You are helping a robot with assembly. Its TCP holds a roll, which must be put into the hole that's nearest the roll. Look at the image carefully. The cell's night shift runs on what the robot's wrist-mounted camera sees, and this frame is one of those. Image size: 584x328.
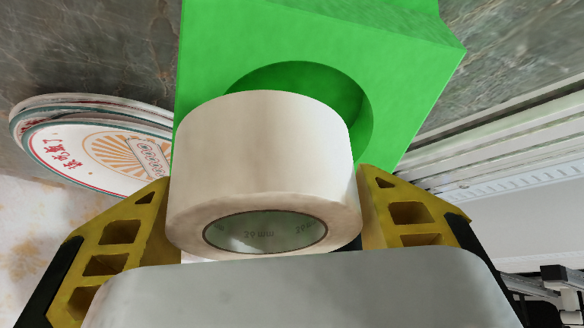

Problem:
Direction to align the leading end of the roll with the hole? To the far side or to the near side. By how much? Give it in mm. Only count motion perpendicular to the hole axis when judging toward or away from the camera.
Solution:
far side, 3.7 mm

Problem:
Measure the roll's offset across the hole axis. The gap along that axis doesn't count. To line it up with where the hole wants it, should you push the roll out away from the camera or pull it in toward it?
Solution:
Push out

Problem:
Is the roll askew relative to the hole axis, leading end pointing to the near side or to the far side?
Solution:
near side

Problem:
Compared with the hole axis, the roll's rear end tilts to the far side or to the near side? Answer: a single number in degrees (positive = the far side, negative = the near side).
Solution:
16.1

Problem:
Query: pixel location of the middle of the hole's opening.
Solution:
(293, 133)

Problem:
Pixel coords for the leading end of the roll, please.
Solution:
(263, 146)

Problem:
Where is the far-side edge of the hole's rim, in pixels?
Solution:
(294, 188)

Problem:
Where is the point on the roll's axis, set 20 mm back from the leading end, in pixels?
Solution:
(264, 192)

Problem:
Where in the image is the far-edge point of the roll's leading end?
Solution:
(268, 185)

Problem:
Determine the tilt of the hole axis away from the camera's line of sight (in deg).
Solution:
39.0°

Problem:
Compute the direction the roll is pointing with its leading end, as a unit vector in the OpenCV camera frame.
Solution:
[-0.06, -0.86, 0.51]

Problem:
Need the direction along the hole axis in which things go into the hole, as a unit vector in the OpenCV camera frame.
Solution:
[-0.06, -0.69, 0.73]

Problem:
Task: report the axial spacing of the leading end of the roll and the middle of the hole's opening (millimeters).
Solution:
11.3 mm

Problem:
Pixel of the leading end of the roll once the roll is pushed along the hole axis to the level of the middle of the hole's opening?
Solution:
(263, 128)
